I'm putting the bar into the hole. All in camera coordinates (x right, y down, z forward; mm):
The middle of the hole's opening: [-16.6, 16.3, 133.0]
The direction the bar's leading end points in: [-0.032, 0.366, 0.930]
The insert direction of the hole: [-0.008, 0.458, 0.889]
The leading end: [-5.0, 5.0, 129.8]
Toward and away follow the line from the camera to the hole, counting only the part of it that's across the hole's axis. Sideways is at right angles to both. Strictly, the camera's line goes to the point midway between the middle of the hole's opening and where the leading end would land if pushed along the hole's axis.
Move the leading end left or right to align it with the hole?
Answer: Left
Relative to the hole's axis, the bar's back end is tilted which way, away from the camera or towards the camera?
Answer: Towards
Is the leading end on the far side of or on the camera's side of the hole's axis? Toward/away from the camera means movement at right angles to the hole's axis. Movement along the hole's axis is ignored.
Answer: Far side
